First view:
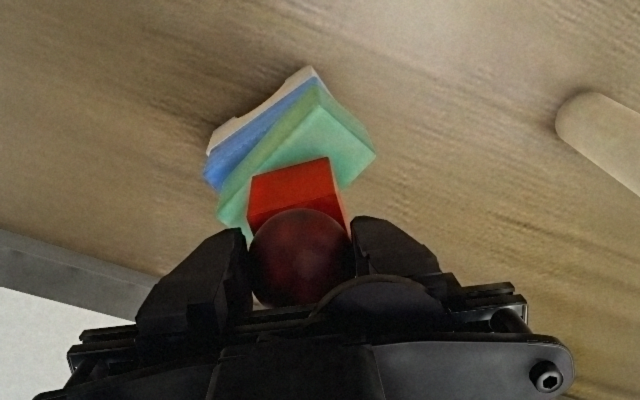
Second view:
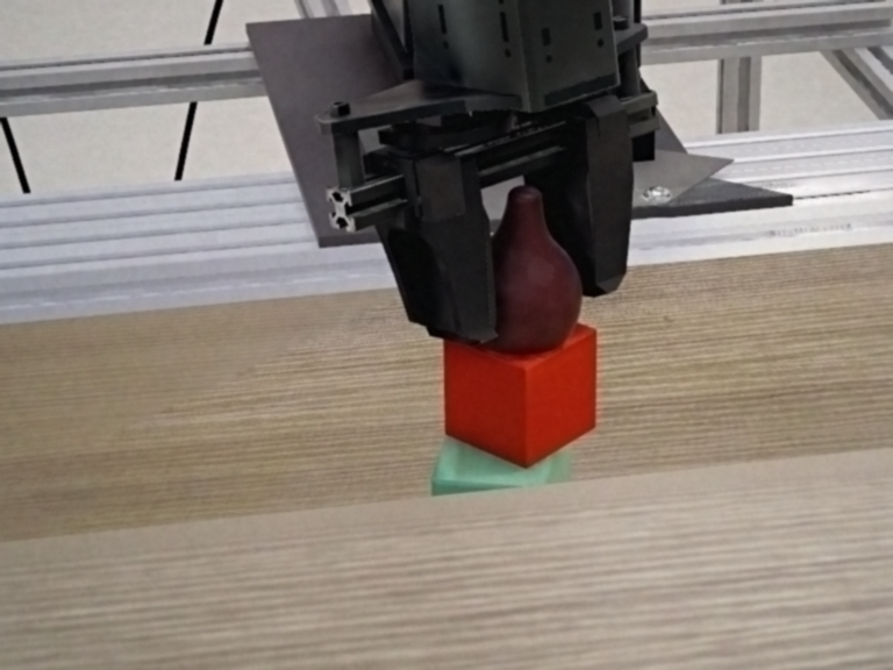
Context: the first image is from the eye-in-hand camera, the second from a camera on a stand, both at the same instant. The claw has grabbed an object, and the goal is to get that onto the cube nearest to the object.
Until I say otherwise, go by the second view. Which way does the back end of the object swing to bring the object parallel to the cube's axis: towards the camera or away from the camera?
away
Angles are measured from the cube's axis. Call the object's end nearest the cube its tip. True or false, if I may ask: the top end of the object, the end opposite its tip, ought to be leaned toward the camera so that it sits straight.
False
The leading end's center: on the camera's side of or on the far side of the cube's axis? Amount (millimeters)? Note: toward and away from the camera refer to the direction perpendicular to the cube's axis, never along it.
0.3 mm to the camera's side
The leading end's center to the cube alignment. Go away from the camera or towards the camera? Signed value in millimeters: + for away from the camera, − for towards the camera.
0.3
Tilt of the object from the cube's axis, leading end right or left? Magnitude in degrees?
3° left
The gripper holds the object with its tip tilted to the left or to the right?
The tip is tilted to the left.
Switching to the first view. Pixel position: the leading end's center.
(300, 245)
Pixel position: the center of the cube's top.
(302, 242)
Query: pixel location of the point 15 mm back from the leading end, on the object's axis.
(302, 277)
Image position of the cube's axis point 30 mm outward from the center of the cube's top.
(305, 304)
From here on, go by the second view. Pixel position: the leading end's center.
(516, 327)
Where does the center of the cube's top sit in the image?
(518, 332)
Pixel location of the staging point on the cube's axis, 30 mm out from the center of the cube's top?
(518, 225)
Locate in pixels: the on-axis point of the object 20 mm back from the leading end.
(520, 258)
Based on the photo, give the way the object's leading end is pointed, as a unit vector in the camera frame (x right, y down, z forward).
[-0.04, 0.86, 0.50]
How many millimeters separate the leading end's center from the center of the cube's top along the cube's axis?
1.6 mm
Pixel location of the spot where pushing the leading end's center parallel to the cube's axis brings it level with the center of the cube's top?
(516, 333)
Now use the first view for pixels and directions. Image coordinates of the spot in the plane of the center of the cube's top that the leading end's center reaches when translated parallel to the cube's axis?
(300, 242)
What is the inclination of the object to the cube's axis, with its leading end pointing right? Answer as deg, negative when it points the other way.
0
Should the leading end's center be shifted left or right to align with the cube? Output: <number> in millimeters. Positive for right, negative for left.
0.6
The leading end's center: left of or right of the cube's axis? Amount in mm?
0.6 mm left
